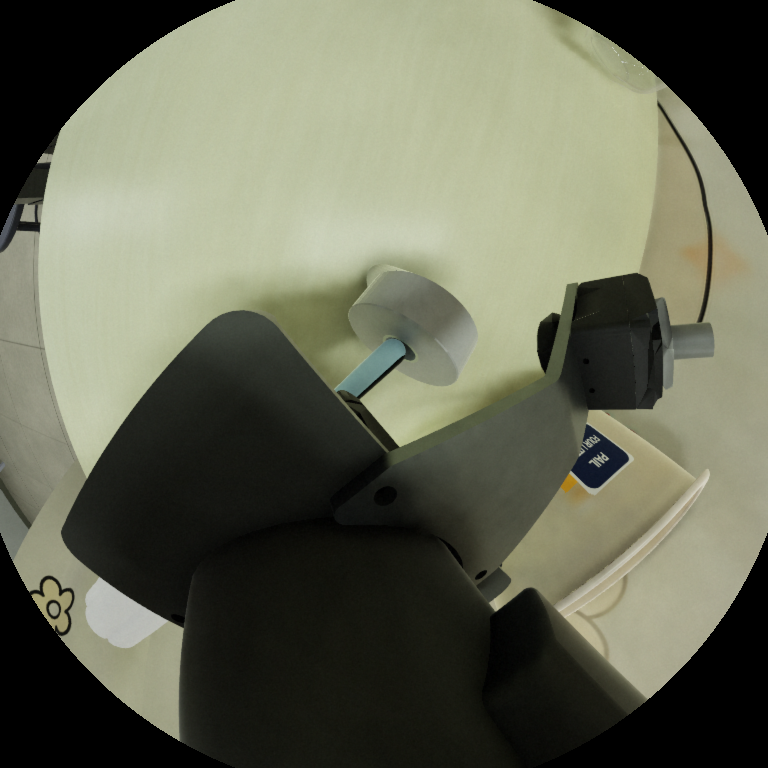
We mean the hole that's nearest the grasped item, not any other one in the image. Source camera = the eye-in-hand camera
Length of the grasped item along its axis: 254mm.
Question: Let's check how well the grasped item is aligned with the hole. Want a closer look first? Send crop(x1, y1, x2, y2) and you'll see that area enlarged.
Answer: crop(330, 280, 480, 430)
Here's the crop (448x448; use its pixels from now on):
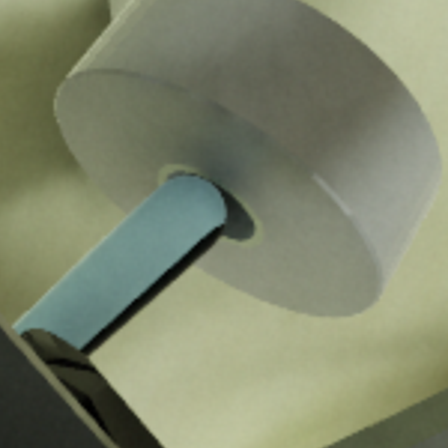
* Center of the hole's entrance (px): (209, 207)
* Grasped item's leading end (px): (213, 191)
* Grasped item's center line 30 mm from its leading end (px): (81, 307)
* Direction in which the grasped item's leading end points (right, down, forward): [0.71, -0.65, 0.27]
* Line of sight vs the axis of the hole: 68°
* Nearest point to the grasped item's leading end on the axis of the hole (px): (206, 211)
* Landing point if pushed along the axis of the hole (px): (216, 186)
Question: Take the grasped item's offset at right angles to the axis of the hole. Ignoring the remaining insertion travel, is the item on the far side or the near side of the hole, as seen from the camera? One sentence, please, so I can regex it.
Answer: It is on the near side.
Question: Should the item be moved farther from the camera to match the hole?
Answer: Yes
